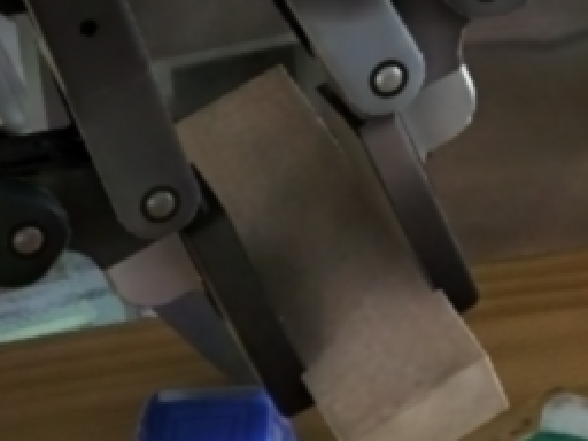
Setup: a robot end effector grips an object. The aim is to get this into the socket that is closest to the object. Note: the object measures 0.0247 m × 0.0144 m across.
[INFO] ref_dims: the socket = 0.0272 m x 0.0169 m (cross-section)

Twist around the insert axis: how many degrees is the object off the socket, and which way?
21°, counterclockwise

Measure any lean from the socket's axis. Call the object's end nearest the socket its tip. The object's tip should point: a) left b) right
b

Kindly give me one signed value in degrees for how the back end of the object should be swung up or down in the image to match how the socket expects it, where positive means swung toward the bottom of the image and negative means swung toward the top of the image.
-14°

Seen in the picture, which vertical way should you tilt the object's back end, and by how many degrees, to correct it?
Up, 14°

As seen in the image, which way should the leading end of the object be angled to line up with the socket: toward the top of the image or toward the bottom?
bottom

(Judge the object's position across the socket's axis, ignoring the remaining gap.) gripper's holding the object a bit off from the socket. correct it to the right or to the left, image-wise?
to the right

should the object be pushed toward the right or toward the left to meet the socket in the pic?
toward the right

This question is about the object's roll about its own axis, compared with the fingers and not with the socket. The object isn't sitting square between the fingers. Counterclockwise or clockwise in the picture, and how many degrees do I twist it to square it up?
Clockwise, 2°

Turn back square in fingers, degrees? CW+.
+2°

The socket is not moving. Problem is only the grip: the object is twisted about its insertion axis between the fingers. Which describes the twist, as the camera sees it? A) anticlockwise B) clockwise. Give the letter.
A
